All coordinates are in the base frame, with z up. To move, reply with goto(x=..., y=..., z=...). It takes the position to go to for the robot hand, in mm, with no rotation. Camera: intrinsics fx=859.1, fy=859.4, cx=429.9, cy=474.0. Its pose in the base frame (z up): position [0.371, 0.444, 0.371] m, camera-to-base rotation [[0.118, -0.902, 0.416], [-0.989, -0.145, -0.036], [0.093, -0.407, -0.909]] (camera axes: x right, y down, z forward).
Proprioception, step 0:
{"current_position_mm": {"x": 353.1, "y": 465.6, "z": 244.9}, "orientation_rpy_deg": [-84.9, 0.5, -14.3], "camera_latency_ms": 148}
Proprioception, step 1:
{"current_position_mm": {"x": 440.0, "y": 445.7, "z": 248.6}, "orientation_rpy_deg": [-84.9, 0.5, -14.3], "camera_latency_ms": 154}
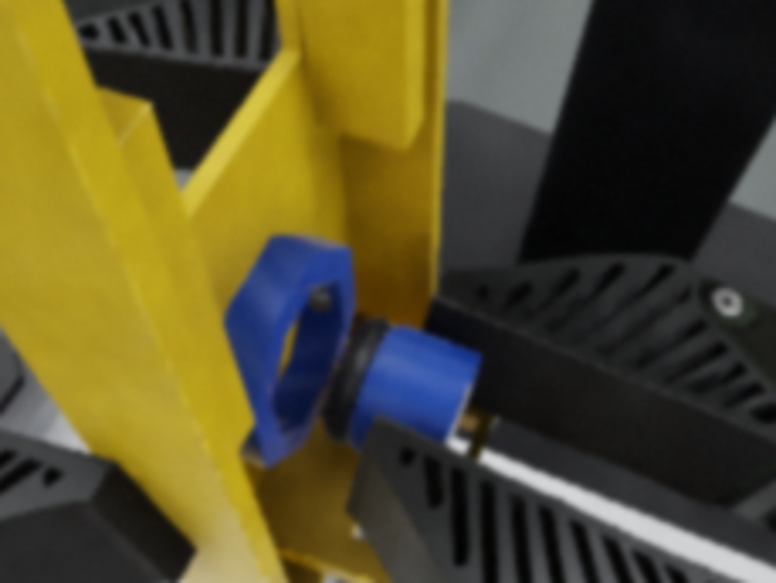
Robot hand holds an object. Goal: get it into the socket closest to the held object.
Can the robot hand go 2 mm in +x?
goto(x=442.0, y=445.7, z=248.6)
